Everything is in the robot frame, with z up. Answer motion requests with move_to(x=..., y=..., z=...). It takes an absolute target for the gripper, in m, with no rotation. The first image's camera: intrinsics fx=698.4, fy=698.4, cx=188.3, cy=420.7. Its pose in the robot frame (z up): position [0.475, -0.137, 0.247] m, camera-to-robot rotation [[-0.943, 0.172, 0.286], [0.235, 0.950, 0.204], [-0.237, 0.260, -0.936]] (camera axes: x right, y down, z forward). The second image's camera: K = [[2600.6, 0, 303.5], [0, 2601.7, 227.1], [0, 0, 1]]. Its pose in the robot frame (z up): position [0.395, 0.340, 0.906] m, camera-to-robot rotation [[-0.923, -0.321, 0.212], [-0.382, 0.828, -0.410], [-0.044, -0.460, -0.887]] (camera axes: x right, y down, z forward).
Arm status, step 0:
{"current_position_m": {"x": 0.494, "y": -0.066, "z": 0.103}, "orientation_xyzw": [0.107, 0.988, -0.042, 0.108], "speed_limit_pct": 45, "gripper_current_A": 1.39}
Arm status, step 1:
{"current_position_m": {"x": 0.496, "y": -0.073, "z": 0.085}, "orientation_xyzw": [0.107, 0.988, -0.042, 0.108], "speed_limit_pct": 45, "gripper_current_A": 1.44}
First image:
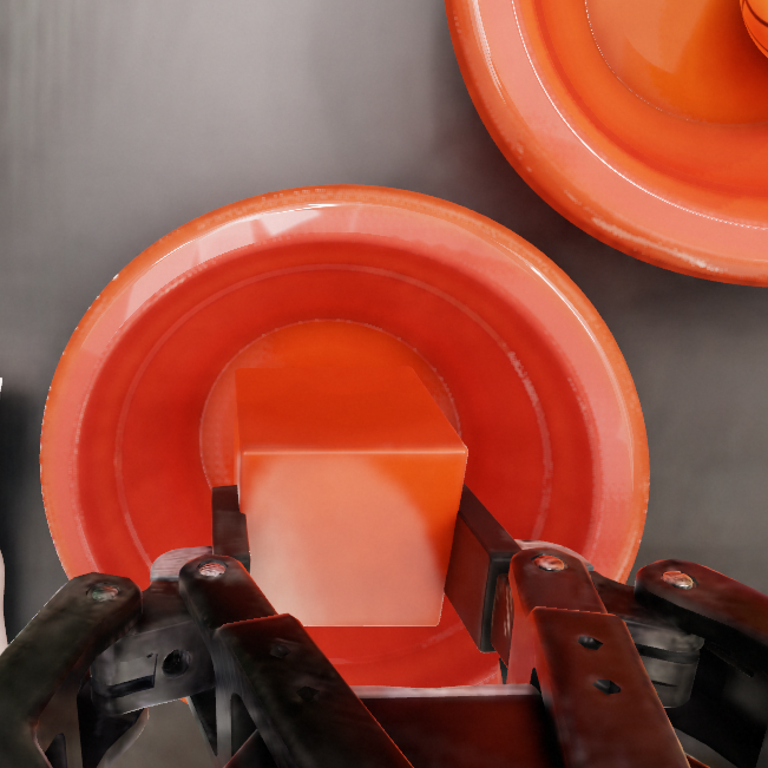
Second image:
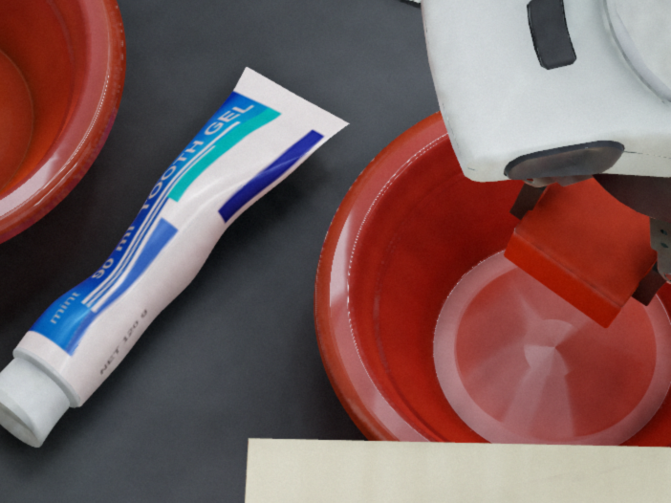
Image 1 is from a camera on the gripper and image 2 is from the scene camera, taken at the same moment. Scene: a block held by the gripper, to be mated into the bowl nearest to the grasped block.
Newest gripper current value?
1.44 A
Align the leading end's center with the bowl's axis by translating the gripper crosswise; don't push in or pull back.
move_to(x=0.501, y=-0.054, z=0.085)
